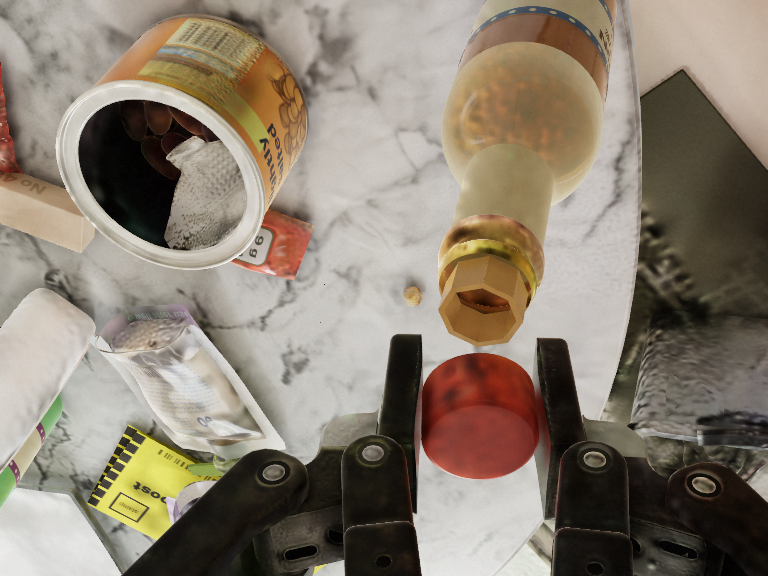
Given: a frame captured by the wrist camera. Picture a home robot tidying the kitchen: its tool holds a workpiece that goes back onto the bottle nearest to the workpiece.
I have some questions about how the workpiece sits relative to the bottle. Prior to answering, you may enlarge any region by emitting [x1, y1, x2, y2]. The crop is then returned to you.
[340, 240, 570, 470]
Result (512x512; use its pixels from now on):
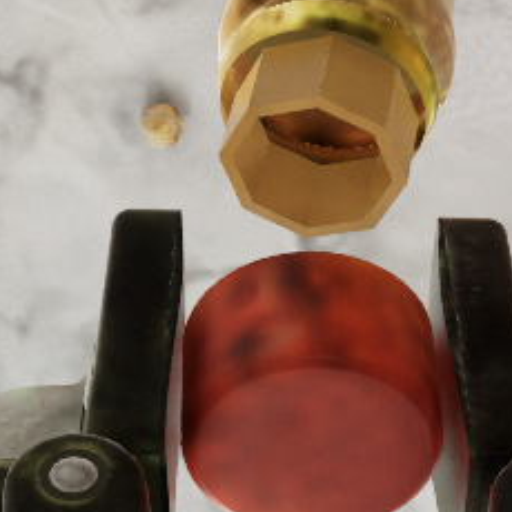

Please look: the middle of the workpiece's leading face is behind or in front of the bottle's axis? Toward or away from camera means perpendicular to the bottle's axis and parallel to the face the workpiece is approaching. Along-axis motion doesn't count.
Behind

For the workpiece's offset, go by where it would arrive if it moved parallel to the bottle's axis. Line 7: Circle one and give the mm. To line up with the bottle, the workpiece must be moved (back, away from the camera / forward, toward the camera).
Forward, toward the camera, 3.7 mm

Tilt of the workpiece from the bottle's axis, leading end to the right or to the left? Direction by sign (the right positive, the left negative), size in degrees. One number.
-11

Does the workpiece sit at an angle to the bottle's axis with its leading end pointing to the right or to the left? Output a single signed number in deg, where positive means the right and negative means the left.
-11

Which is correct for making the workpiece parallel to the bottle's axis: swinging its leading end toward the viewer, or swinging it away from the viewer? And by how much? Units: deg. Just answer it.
Toward, 3 degrees

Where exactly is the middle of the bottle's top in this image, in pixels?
(311, 169)

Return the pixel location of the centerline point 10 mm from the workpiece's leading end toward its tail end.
(312, 420)

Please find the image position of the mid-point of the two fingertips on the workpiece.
(304, 285)

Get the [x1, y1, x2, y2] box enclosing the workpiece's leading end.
[183, 250, 432, 431]

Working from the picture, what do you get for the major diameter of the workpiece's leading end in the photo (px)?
250 px

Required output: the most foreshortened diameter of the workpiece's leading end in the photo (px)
181 px

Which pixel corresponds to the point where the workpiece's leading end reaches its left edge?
(180, 332)

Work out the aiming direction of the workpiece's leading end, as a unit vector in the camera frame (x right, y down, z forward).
[0.03, -0.62, 0.78]

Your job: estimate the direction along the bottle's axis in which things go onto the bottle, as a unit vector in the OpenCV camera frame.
[0.23, -0.63, 0.74]

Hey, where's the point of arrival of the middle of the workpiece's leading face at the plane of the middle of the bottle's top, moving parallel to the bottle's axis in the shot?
(338, 202)

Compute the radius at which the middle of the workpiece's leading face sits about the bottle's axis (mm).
5.1 mm
